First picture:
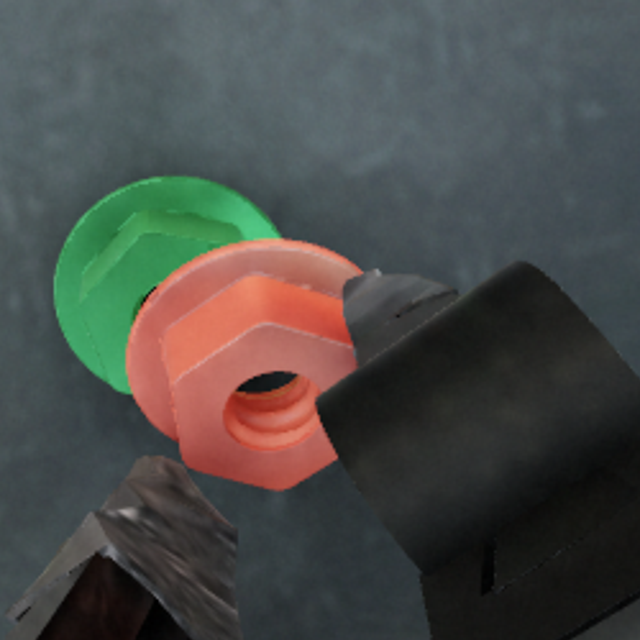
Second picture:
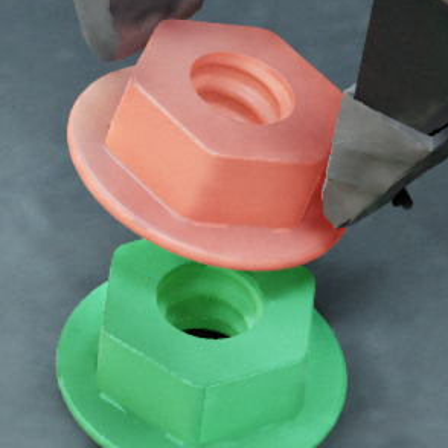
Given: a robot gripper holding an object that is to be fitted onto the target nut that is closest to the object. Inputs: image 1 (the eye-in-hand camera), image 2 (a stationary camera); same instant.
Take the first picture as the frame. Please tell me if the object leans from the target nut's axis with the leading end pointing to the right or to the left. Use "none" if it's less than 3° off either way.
none
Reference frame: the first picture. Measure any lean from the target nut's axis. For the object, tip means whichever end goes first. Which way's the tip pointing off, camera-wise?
Toward the camera.
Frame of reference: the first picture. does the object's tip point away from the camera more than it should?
no
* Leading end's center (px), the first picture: [258, 349]
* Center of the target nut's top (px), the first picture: [177, 322]
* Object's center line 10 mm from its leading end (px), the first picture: [270, 397]
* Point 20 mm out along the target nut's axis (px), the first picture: [183, 383]
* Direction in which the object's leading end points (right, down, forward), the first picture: [-0.10, -0.58, 0.81]
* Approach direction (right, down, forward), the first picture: [-0.04, -0.37, 0.93]
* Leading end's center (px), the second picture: [207, 171]
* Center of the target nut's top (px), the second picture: [210, 299]
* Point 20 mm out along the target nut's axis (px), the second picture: [226, 174]
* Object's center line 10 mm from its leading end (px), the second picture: [234, 106]
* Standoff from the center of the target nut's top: 11 mm
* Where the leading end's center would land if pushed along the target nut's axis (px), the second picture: [199, 236]
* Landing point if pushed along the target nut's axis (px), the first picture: [251, 319]
